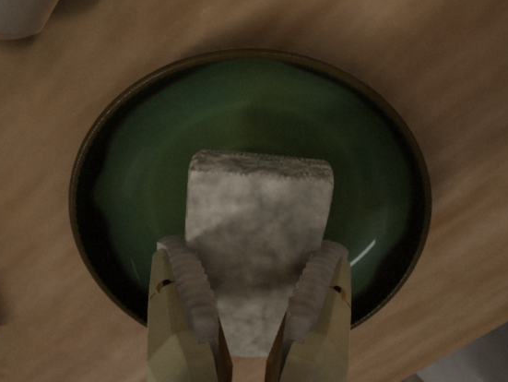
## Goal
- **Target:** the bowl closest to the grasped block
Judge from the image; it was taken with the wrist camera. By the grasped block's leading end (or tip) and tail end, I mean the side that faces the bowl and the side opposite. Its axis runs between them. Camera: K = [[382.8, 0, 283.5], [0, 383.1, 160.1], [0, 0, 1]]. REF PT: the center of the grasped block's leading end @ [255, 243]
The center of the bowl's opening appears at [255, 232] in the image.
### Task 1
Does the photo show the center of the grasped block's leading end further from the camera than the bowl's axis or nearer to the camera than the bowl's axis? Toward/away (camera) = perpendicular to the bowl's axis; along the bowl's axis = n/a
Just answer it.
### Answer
further
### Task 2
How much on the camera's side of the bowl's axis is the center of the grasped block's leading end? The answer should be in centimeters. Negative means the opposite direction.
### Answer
-0.34
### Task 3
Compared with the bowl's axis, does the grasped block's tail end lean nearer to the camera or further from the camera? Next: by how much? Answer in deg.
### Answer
nearer, 4.3°
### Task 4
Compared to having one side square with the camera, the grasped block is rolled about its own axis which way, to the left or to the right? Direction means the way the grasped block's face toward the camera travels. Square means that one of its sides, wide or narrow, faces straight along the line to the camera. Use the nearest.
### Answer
right
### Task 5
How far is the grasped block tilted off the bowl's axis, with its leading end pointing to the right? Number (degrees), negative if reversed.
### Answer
0.6
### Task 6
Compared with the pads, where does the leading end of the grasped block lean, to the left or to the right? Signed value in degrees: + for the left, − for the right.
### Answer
-0.6
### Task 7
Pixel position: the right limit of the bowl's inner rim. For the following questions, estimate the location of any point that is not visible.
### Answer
[421, 236]
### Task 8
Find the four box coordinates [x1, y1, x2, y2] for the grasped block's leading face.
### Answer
[193, 146, 326, 322]
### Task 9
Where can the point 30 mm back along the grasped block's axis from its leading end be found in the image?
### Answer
[253, 277]
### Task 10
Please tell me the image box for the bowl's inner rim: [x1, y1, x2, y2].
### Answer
[77, 57, 424, 350]
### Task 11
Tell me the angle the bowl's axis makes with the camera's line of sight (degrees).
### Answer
35.8°
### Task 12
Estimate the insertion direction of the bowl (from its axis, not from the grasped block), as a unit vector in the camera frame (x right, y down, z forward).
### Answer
[-0.04, -0.43, 0.90]
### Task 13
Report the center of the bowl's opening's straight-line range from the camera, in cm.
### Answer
22.0 cm
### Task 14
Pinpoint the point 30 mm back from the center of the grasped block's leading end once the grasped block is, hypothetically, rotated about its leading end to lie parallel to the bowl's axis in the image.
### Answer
[253, 281]
